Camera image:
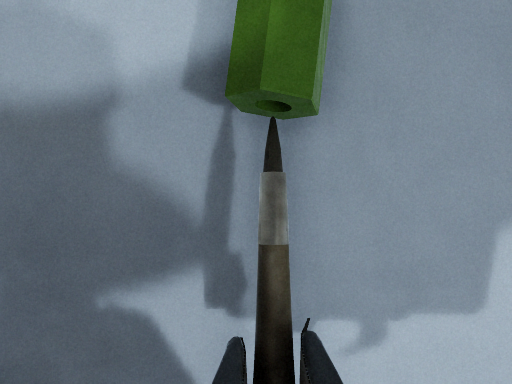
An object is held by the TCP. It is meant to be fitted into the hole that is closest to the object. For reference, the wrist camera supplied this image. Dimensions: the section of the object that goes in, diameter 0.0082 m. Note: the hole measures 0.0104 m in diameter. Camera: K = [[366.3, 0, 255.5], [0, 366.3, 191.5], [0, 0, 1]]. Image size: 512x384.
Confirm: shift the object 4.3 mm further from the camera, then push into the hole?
No. That move goes the wrong way. Tilt the object's tail end 7° to the left, pivoting on its leading end. Move the object 4.3 mm nearer to the camera. Then slide it straight in.

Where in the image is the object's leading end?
(272, 115)

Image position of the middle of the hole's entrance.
(272, 106)

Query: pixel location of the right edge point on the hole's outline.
(291, 108)

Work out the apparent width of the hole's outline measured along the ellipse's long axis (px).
38

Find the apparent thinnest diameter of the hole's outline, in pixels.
11

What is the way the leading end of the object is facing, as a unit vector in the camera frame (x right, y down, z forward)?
[0.00, -1.00, 0.08]

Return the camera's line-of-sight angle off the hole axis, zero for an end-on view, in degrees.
73

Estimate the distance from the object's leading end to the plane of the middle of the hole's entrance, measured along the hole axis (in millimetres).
1.4

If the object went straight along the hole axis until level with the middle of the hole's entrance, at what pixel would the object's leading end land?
(273, 110)

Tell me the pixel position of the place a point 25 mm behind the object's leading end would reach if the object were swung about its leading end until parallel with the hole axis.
(261, 201)
